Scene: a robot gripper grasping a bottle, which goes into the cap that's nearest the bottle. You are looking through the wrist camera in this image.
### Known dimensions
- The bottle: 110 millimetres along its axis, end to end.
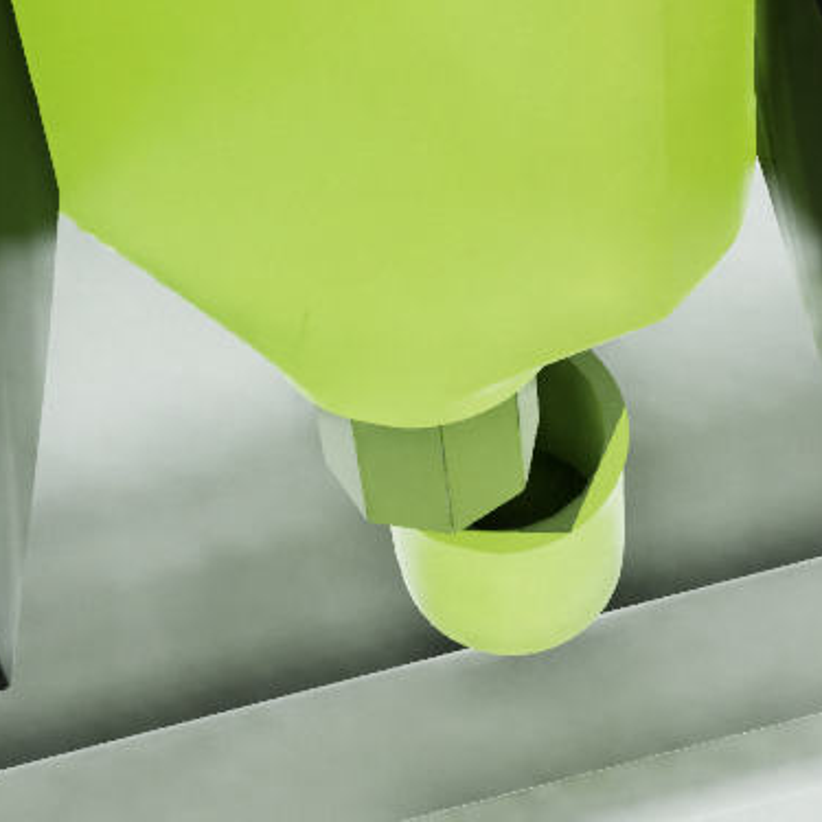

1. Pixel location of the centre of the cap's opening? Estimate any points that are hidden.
(497, 429)
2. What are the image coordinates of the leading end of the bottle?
(432, 438)
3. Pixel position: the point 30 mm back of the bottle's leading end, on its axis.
(392, 115)
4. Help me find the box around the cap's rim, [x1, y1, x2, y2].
[390, 336, 605, 531]
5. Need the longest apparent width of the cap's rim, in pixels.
215 px
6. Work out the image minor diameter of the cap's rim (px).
193 px
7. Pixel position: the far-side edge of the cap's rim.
(483, 336)
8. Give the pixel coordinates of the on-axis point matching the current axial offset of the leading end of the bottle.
(484, 322)
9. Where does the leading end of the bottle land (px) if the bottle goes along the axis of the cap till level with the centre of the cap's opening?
(448, 544)
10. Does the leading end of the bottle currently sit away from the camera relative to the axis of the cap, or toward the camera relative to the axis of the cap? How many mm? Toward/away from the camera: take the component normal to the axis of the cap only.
toward, 8.5 mm
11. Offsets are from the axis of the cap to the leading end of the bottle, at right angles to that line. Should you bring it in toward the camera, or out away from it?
Out away from it
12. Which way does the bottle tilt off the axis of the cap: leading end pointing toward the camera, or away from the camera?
toward
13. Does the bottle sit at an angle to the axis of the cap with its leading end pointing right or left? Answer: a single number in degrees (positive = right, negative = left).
-1
